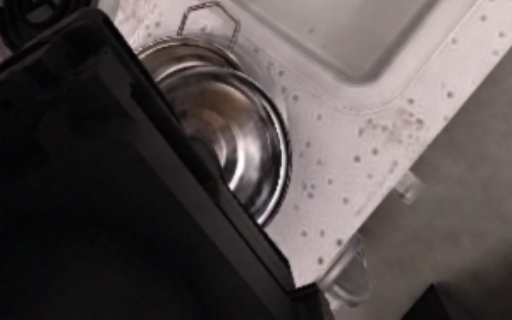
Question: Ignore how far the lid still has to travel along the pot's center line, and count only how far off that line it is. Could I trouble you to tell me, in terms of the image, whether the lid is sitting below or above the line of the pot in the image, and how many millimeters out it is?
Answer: Below, 14.9 mm
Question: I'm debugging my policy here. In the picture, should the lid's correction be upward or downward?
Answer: Upward
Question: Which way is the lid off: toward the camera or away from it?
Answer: Toward the camera, 21.2 mm.
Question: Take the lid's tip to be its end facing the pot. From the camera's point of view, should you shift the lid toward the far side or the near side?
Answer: The far side
